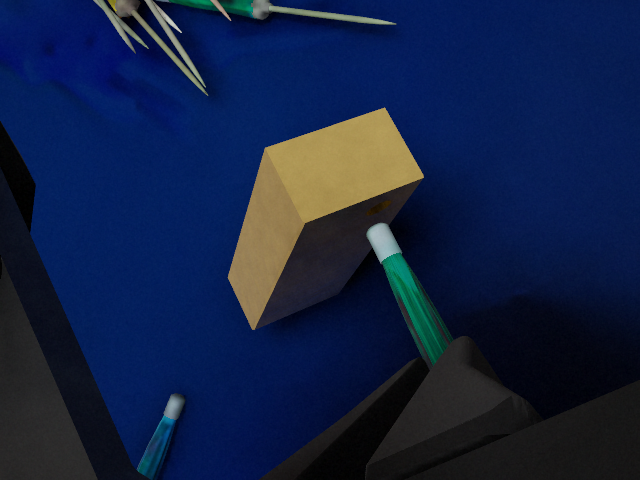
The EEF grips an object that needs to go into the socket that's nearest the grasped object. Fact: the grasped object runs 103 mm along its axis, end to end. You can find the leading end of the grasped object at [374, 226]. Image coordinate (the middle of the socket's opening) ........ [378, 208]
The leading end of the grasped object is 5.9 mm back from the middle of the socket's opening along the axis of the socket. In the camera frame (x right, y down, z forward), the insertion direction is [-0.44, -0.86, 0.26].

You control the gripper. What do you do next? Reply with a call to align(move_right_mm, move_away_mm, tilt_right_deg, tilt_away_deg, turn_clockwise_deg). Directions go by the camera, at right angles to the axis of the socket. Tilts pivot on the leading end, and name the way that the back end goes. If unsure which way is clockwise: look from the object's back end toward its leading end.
align(2.7, 9.6, 1, 2, 0)
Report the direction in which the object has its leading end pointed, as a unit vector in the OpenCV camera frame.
[-0.42, -0.86, 0.29]
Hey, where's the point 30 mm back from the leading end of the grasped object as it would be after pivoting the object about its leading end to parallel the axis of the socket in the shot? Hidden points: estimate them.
[439, 346]
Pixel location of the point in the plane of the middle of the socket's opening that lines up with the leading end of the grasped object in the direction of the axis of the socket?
[362, 203]
